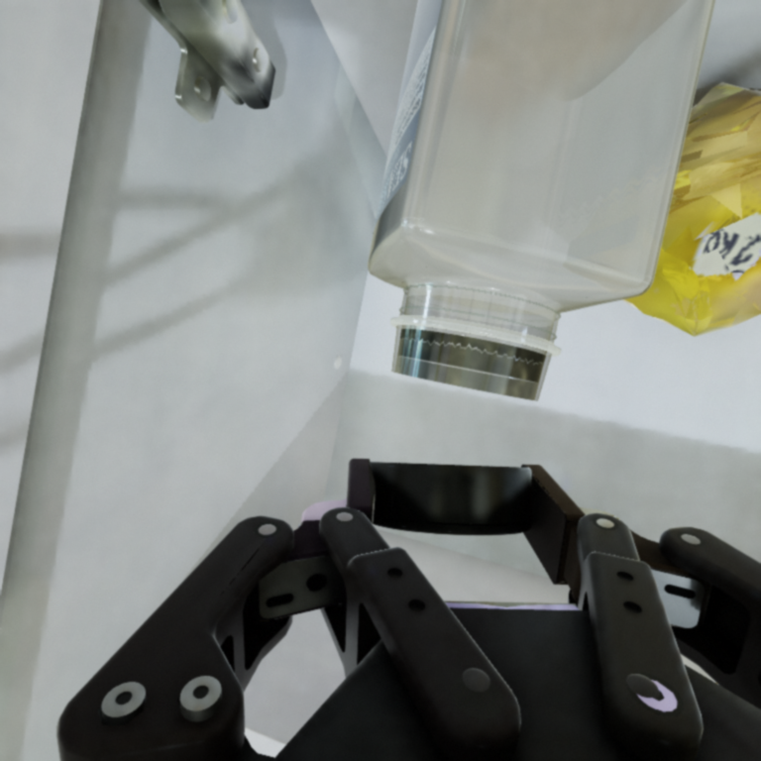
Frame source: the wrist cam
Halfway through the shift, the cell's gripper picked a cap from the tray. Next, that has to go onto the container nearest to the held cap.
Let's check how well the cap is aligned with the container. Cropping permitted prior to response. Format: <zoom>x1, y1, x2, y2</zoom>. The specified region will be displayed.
<zoom>280, 280, 580, 580</zoom>
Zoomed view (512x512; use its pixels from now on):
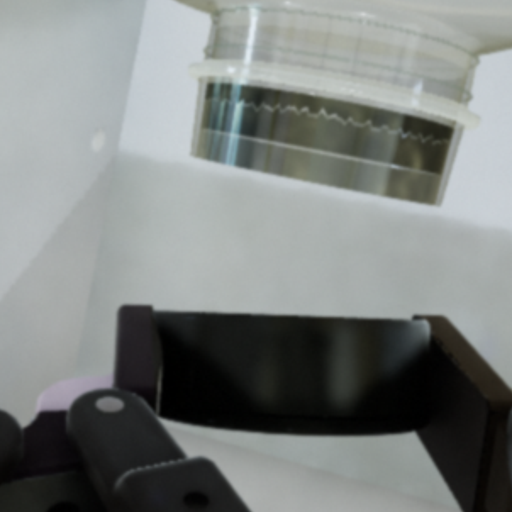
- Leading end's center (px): [285, 315]
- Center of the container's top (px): [312, 180]
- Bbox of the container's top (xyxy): [189, 155, 441, 206]
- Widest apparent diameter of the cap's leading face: 281 px
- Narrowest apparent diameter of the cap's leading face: 5 px
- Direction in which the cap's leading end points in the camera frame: [0.04, -0.98, 0.17]
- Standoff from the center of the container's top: 27.5 mm
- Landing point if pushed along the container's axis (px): [312, 180]

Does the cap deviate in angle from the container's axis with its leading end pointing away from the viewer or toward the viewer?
Away

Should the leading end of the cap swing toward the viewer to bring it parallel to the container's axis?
Yes

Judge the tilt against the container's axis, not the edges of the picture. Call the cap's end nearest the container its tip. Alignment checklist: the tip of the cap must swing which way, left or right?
right
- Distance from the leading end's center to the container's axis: 2.5 mm
